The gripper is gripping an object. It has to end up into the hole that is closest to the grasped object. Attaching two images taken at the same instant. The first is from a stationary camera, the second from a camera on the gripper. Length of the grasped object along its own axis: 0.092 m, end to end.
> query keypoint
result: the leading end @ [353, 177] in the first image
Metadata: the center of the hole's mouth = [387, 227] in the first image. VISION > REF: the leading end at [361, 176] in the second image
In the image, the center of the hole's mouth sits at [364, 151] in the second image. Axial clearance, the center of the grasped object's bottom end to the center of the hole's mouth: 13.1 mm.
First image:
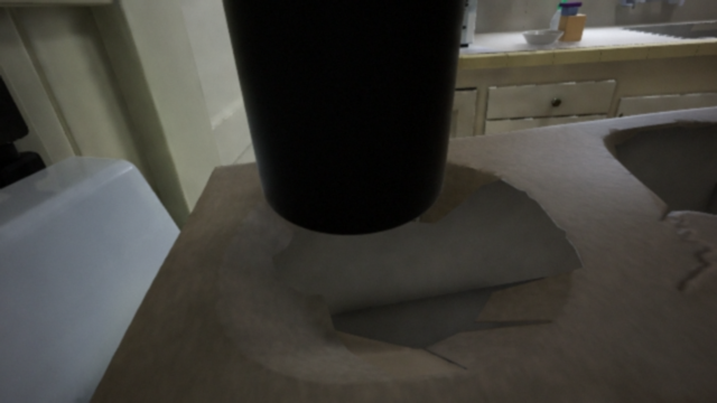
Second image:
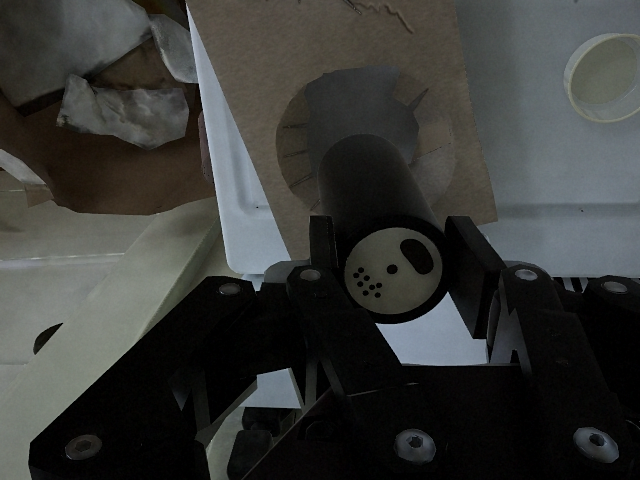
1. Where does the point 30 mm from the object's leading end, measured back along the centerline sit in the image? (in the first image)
[346, 38]
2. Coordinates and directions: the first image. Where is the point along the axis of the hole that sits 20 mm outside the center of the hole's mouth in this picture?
[383, 150]
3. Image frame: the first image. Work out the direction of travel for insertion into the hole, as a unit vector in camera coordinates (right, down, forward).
[0.08, 0.87, 0.48]
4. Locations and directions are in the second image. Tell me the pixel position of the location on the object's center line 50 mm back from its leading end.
[375, 219]
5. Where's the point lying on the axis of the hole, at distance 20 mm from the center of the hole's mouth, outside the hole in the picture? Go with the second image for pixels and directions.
[363, 167]
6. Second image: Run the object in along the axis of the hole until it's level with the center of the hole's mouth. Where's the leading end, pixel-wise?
[363, 166]
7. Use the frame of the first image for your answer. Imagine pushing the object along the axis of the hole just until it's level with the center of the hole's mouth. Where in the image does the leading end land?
[357, 225]
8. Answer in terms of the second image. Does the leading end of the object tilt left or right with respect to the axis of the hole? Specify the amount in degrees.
Left, 8 deg
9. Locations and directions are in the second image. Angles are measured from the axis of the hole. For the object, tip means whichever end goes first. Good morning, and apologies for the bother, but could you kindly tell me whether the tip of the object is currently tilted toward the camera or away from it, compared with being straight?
Away
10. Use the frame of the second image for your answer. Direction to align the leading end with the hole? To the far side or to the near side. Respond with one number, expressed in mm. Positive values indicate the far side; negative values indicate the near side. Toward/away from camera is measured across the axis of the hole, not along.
-7
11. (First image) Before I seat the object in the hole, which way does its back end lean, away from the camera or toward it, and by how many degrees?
Toward the camera, by 9 degrees.
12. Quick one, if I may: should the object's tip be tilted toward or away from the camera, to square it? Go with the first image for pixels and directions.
Toward
